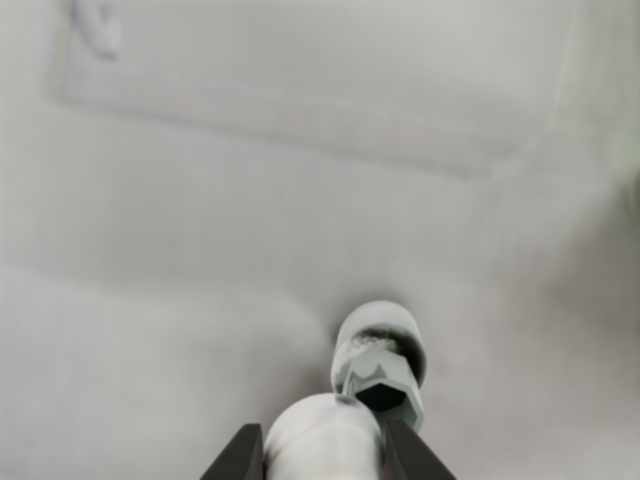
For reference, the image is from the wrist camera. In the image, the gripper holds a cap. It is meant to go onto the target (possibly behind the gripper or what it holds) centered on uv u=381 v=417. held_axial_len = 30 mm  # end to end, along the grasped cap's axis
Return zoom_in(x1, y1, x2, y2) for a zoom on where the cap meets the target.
zoom_in(180, 180, 480, 480)
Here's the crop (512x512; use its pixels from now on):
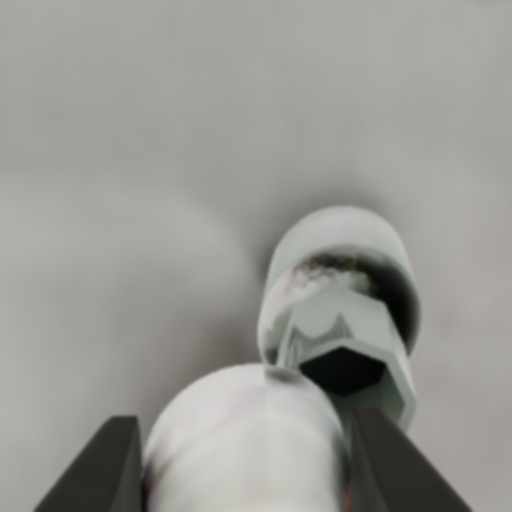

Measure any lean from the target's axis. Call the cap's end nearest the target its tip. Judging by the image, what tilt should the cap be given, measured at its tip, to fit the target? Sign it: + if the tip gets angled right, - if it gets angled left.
6.1°

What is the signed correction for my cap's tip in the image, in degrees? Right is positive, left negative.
6.1°

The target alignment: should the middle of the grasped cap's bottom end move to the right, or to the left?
right

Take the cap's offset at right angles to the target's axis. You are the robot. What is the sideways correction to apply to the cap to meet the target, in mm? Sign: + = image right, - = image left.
+11 mm

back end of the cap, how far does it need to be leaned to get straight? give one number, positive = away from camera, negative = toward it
-4.2°

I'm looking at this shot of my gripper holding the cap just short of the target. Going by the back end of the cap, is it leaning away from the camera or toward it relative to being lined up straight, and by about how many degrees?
Away from the camera, 4.2°

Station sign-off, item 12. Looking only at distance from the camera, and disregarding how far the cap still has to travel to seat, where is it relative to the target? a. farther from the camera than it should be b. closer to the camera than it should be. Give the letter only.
a

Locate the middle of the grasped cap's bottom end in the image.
(243, 452)

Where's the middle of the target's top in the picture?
(343, 405)

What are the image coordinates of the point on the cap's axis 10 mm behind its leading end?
(245, 500)

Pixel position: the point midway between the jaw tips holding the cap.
(246, 458)

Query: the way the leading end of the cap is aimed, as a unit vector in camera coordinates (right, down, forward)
[-0.02, -0.16, 0.99]

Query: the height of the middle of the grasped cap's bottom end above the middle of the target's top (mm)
14

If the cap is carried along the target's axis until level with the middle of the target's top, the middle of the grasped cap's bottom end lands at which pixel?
(252, 406)

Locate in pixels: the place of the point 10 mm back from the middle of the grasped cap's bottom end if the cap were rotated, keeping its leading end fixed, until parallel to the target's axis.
(235, 492)
